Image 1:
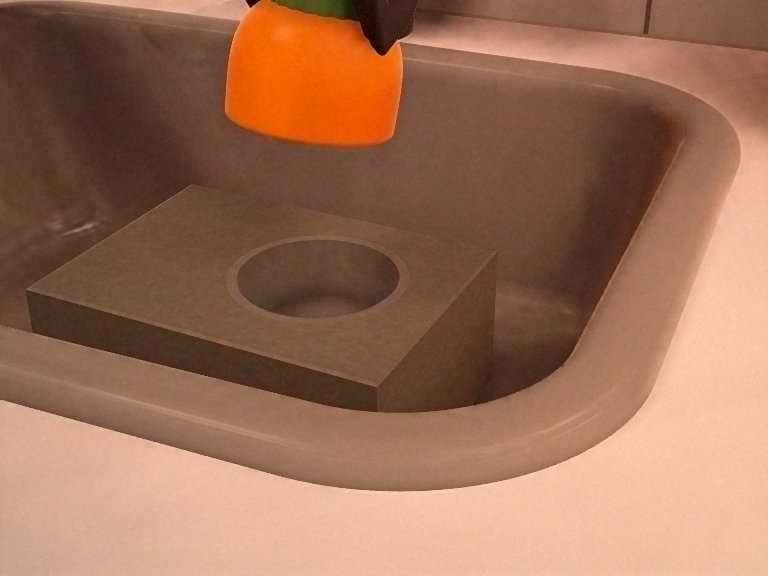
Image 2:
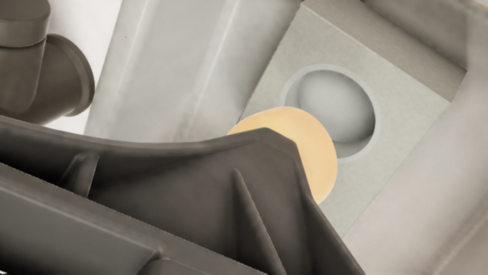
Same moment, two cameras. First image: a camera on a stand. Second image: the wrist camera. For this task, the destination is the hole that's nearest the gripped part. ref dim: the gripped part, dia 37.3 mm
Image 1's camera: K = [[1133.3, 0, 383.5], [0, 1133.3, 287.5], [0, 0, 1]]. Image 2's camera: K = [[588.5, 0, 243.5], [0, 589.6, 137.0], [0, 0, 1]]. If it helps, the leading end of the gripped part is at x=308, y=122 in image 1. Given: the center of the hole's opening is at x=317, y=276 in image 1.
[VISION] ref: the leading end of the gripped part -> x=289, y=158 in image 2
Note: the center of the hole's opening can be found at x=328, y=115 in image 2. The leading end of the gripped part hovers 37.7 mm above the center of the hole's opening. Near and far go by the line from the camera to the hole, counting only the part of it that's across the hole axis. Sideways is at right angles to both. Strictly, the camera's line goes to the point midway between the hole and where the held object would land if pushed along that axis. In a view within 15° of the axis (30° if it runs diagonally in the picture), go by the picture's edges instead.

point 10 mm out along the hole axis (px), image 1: x=316, y=237
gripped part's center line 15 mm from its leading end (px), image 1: x=317, y=53
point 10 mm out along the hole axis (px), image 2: x=319, y=125
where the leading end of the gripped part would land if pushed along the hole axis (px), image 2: x=327, y=117
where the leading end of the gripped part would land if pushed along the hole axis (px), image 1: x=313, y=275

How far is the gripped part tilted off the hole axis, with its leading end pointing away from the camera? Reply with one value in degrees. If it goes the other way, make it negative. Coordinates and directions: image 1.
-6

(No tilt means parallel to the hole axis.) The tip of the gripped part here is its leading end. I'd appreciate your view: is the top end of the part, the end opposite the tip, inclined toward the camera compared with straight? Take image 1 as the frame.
No

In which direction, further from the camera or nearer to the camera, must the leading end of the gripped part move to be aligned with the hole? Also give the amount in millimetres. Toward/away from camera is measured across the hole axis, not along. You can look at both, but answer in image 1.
0.4 mm nearer

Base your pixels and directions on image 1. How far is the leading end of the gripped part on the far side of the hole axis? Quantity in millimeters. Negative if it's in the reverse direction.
0.4
